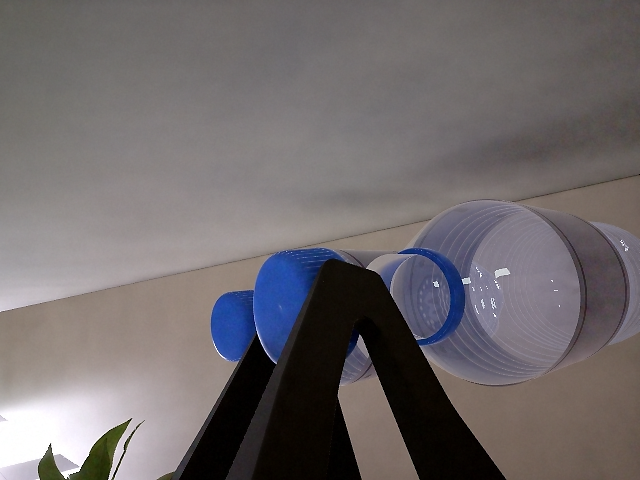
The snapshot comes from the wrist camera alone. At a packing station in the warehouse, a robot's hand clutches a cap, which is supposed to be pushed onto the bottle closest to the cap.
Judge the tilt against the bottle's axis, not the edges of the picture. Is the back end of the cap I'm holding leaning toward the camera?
No.
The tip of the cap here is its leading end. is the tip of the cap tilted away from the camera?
no
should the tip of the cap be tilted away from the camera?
yes
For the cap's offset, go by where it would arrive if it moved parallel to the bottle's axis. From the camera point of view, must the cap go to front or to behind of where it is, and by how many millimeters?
To front, 2 mm
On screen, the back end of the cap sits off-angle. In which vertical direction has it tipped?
Down
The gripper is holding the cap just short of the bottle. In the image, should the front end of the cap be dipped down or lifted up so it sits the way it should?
down
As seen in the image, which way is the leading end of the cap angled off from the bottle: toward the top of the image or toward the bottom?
top
